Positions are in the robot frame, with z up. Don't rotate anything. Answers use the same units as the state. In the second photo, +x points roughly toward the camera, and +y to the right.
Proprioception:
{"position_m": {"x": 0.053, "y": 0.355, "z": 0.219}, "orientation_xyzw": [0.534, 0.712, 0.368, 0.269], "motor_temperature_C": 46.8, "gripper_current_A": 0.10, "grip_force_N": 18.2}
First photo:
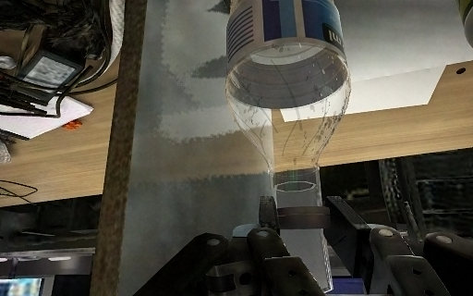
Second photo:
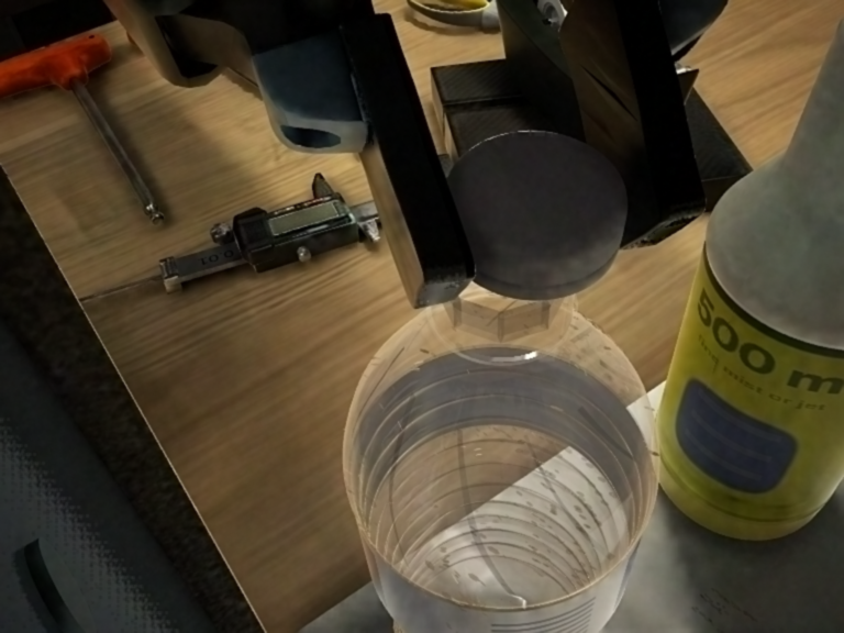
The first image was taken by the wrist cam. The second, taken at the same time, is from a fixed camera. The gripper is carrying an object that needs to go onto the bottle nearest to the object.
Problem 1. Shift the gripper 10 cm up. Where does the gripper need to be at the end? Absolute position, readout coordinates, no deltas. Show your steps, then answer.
Now at {"x": 0.053, "y": 0.355, "z": 0.219}
Move by {"x": 0.000, "y": 0.000, "z": 0.100}
x: 0.053 + 0.000 = 0.053
y: 0.355 + 0.000 = 0.355
z: 0.219 + 0.100 = 0.319
Answer: {"x": 0.053, "y": 0.355, "z": 0.319}
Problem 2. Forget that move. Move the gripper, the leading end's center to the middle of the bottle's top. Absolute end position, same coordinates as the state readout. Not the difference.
{"x": 0.051, "y": 0.351, "z": 0.209}
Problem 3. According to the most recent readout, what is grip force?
18.2 N
